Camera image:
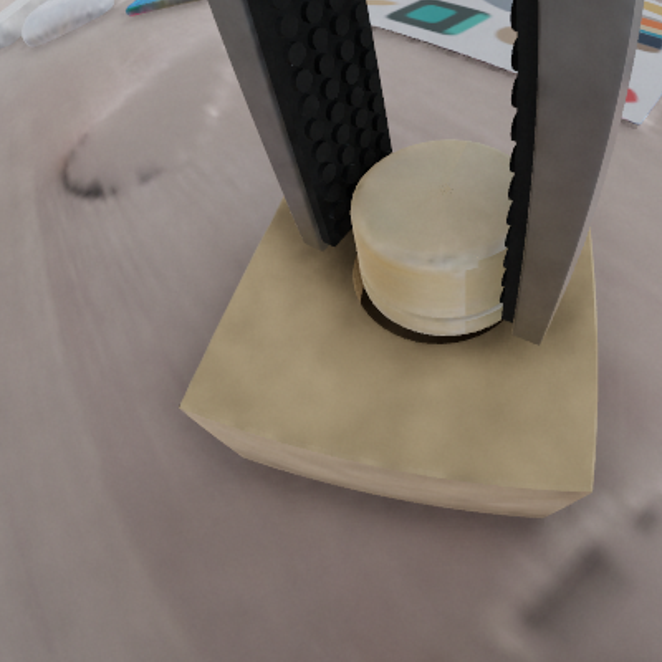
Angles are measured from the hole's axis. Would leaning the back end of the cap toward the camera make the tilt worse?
No
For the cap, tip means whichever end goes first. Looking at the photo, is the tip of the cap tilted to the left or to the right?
To the right.
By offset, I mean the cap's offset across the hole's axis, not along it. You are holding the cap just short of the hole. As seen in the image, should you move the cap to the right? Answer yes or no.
No
